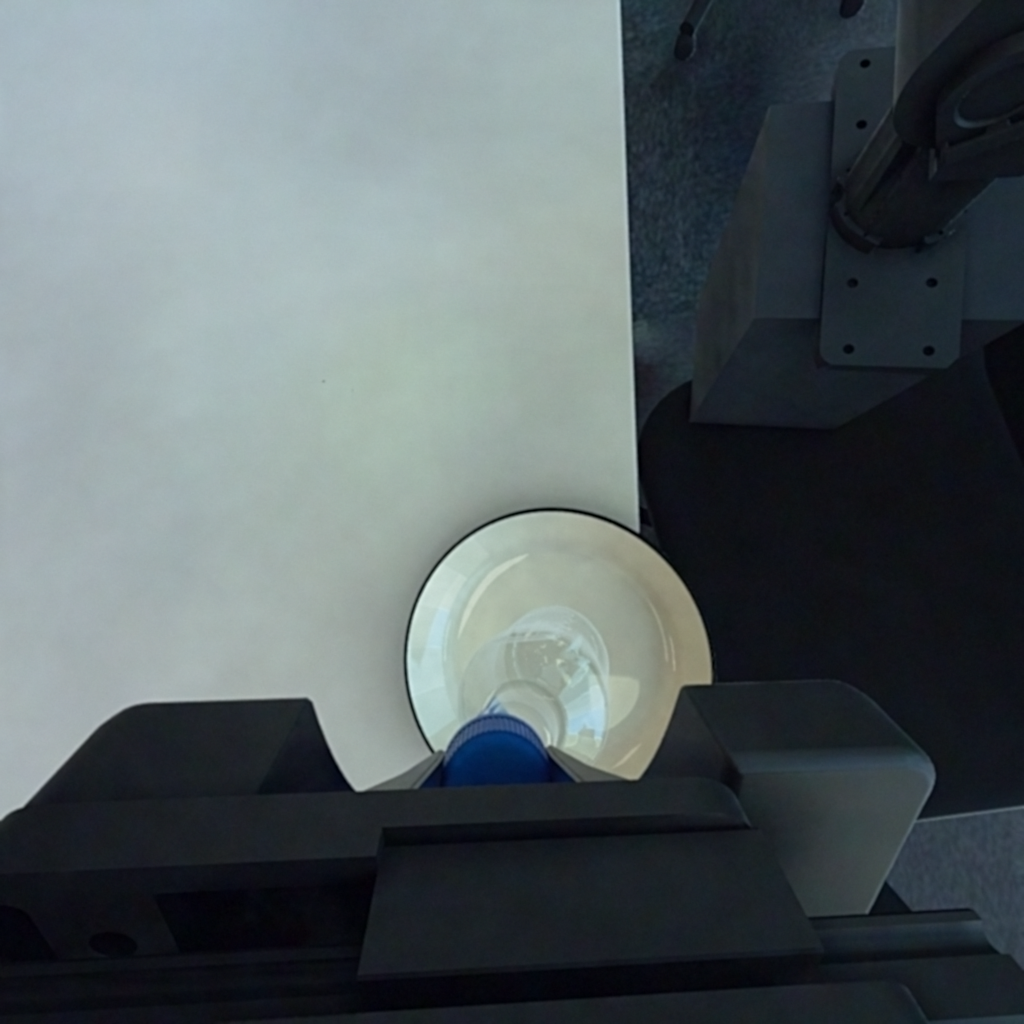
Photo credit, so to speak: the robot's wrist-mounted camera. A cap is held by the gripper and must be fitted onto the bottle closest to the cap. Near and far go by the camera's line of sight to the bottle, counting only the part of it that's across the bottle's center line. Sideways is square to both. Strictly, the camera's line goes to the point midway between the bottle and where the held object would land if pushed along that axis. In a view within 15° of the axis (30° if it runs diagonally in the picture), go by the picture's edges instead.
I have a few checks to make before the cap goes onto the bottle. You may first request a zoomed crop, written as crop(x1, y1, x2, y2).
crop(430, 660, 620, 850)
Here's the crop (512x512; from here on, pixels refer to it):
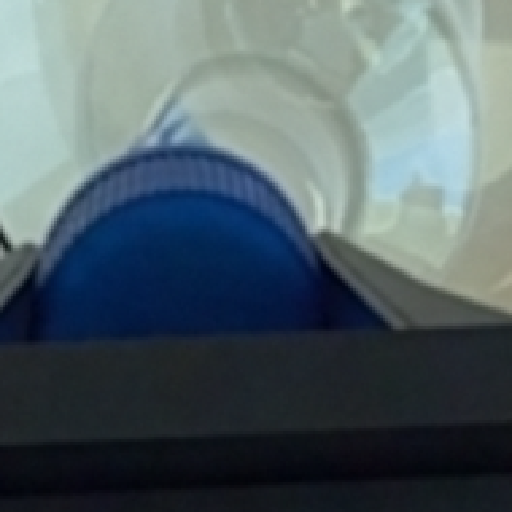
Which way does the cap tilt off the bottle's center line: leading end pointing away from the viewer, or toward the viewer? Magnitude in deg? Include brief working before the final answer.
Leading end at (177, 288)
10 mm back along its center line: (179, 329)
If it were straight, that would be at (155, 330)
The difference has a component of 12.3 px toward the viewer
At about 9.55 px/mm, that's 12.3 / 9.55 = 1.3 mm
Its back end leans asin(1.3 / 10) = 7° that way, so its leading end points away from the viewer
So: 7° away
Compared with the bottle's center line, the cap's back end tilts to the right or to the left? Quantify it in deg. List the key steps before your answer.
Leading end at (177, 288)
10 mm back along its center line: (179, 329)
If it were straight, that would be at (155, 330)
The difference has a component of 20.6 px to the right
At about 9.85 px/mm, that's 20.6 / 9.85 = 2.1 mm
Its back end leans asin(2.1 / 10) = 12° that way, so its leading end points to the left
So: 12° right
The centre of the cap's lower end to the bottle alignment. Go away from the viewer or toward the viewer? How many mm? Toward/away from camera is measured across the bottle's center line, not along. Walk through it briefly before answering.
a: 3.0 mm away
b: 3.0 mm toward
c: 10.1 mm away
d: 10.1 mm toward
Leading end at (177, 288), bottle at (224, 223)
Gap along the axis ≈ 14.2 mm
Pushed straight on, it lands at (203, 238)
Its miss has a component of 24.5 px away from the viewer
Scale that way ≈ 8.1 px/mm
Offset = 24.5 / 8.1 = 3.0 mm
So: b
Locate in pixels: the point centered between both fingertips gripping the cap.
(169, 268)
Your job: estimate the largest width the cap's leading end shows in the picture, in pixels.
301
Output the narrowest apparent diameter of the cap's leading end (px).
282
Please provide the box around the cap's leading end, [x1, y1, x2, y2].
[34, 140, 318, 440]
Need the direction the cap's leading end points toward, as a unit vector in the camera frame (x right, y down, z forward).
[-0.05, 0.12, 0.99]
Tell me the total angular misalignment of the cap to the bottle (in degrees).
14
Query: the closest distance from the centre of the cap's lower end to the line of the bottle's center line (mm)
3.4
